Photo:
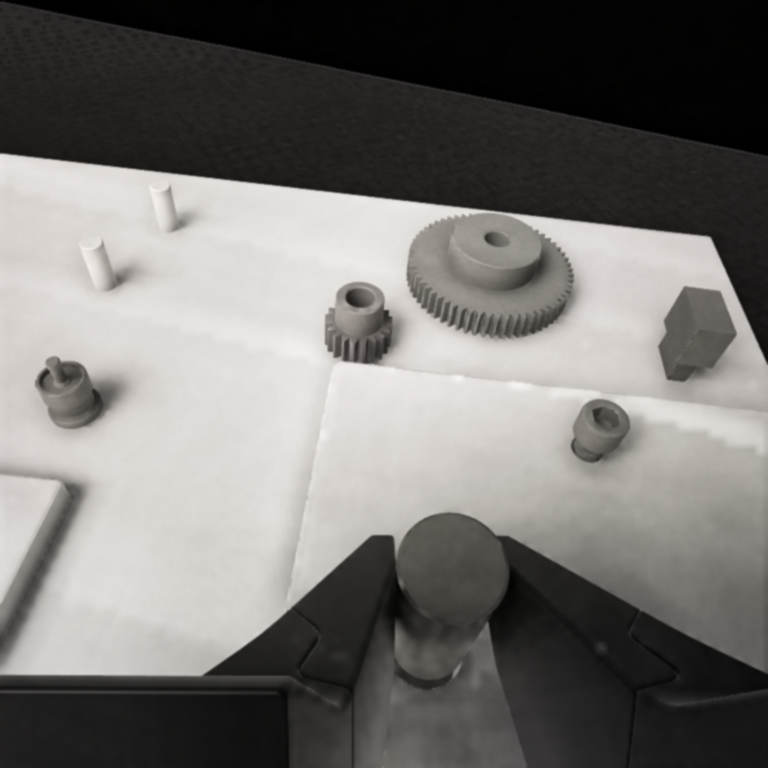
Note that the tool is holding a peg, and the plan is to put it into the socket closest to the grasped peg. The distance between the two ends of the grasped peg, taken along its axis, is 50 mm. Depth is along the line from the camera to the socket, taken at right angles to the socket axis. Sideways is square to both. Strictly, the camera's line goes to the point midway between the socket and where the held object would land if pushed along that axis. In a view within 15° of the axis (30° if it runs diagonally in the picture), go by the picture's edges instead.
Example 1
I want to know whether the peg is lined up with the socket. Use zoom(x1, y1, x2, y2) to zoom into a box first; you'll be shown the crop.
zoom(270, 430, 590, 750)
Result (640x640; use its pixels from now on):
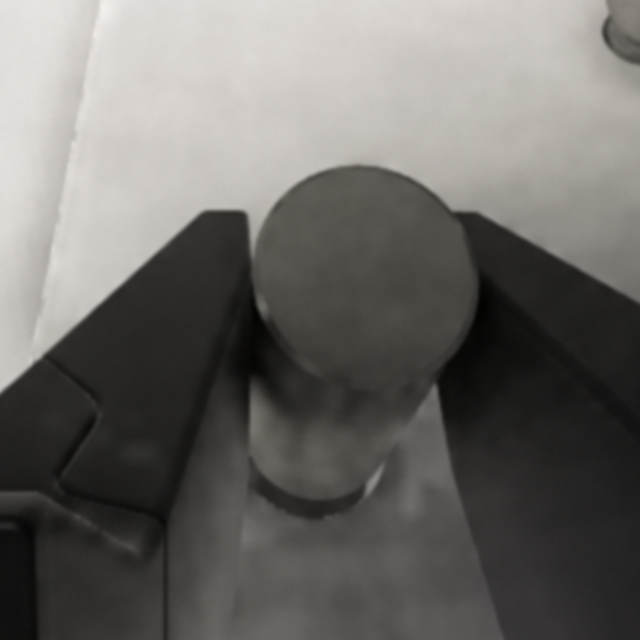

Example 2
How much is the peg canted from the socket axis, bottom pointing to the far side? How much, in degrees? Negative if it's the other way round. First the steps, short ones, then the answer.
Bottom at (316, 416)
30 mm back along its center line: (341, 341)
If it were straight, that would be at (361, 304)
The difference has a component of 41.1 px to the near side
At about 11.15 px/mm, that's 41.1 / 11.15 = 3.7 mm
Its back end leans asin(3.7 / 30) = 7° that way, so its bottom points to the far side
So: 7

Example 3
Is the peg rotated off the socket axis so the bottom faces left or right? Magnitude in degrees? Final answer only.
right, 1 degree
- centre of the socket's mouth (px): (310, 433)
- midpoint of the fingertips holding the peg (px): (322, 270)
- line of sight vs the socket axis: 18 degrees
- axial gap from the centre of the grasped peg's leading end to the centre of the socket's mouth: 6.0 mm
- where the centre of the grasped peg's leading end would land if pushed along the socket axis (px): (308, 433)
